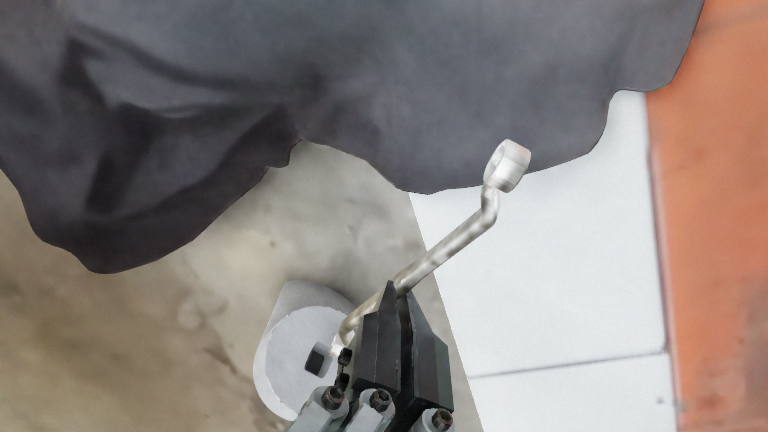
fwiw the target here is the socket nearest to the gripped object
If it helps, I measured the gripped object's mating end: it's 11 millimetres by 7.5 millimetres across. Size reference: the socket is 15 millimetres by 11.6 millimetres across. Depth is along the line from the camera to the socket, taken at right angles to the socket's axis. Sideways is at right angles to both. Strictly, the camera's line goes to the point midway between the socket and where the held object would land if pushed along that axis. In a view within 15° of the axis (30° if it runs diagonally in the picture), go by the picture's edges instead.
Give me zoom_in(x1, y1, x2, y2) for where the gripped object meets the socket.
zoom_in(250, 290, 370, 410)
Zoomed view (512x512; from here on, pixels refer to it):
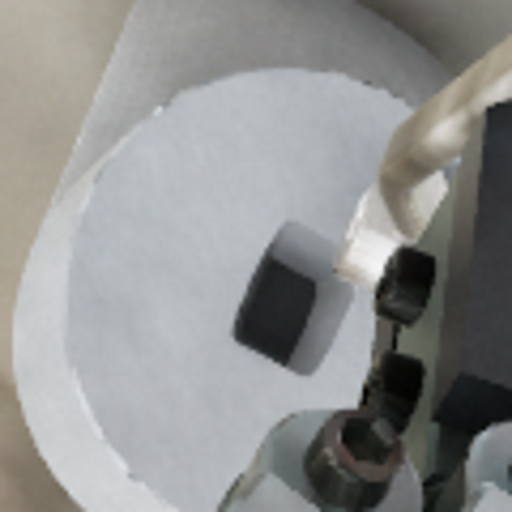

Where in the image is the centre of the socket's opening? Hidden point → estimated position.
[298, 297]

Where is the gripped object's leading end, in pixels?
[365, 254]

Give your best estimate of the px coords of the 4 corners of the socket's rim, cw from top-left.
[282, 213], [370, 261], [314, 383], [224, 335]

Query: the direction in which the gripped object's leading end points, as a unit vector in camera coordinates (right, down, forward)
[-0.40, 0.44, 0.80]

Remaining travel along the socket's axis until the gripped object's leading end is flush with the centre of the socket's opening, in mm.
2.5 mm

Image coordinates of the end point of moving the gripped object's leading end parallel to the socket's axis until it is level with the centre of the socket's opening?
[358, 258]

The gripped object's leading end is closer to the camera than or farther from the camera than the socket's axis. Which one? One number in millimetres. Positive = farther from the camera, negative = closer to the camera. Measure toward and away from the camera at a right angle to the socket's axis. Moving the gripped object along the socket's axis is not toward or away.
8.4

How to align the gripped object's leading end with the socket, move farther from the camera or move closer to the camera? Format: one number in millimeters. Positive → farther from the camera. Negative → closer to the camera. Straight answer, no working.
-8.4

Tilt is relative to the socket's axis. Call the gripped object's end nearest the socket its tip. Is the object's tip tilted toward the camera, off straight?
Yes.

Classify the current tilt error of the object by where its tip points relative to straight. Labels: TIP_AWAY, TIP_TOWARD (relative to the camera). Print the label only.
TIP_TOWARD
